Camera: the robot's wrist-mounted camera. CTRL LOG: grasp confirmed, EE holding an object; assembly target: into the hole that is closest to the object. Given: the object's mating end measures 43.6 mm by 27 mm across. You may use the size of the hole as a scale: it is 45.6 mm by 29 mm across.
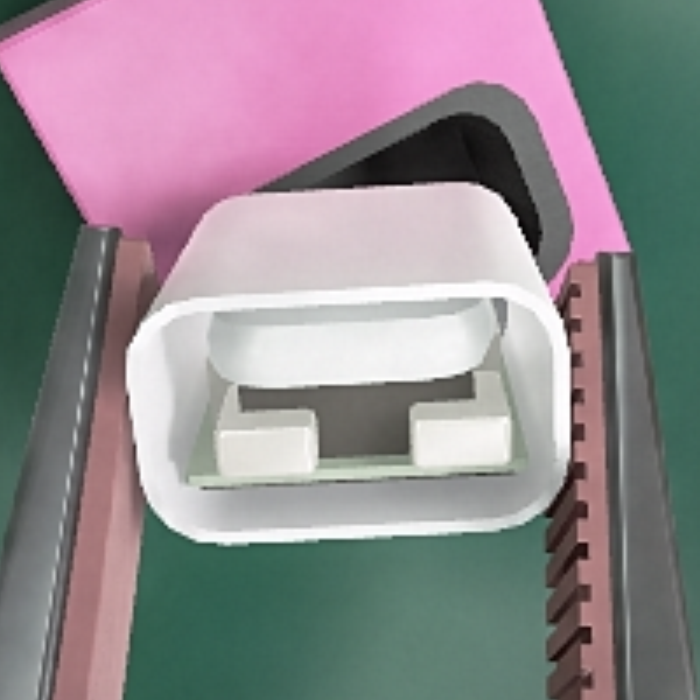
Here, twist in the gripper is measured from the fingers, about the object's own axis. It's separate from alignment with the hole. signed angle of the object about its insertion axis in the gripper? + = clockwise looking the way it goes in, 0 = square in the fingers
-6.4°

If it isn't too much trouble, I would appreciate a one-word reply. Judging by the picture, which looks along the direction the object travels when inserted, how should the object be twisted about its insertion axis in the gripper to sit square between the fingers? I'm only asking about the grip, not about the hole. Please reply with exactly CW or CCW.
CW

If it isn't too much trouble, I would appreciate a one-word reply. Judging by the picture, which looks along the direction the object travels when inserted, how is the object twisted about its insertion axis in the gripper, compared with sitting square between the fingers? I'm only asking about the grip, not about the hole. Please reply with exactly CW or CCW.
CCW

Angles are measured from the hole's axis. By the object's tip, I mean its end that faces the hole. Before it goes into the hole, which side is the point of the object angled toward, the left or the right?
It's angled toward the right.

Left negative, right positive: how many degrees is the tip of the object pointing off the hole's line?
15.1°

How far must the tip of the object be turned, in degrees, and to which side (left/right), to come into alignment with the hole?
15.1 degrees, left

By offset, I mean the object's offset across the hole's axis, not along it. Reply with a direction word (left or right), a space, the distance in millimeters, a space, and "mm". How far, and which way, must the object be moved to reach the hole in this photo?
right 10.6 mm

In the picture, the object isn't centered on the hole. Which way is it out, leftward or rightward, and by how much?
Leftward, 10.6 mm

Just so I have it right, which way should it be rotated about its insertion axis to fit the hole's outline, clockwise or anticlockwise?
Anticlockwise

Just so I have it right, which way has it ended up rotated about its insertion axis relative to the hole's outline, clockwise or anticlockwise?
Clockwise

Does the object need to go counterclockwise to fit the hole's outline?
Yes

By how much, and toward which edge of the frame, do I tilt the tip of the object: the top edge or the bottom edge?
2.1° toward the bottom edge

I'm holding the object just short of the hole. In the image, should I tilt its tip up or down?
Down
